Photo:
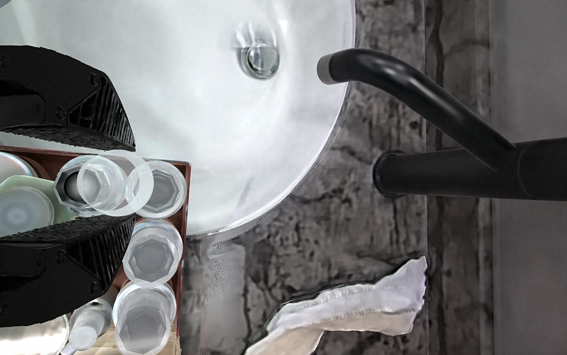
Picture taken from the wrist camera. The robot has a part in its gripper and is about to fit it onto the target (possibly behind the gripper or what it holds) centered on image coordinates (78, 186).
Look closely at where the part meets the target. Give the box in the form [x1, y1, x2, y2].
[0, 90, 170, 260]
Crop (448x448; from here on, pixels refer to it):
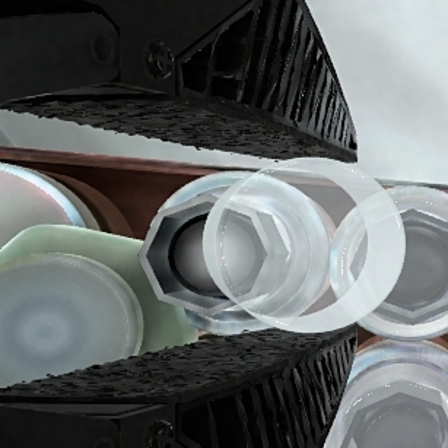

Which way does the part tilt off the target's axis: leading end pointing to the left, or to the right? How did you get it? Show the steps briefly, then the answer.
Leading end at [288, 242]
30 mm back along its center line: [310, 244]
If it were straight, that would be at [267, 242]
The difference has a component of 42.5 px to the right
At about 6.14 px/mm, that's 42.5 / 6.14 = 6.9 mm
Its rear end leans asin(6.9 / 30) = 13° that way, so its leading end points to the left
=> left

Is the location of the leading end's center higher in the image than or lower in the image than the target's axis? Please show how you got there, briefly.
Leading end at [288, 242], target at [207, 255]
Gap along the axis ≈ 11.3 mm
Pushed straight on, it lands at [295, 242]
Its miss has a component of 12.4 px toward the top of the picture
Scale that way ≈ 4.65 px/mm
Offset = 12.4 / 4.65 = 2.7 mm
=> higher
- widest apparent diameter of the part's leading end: 165 px
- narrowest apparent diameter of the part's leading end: 150 px
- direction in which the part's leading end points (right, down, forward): [-0.54, 0.00, 0.84]
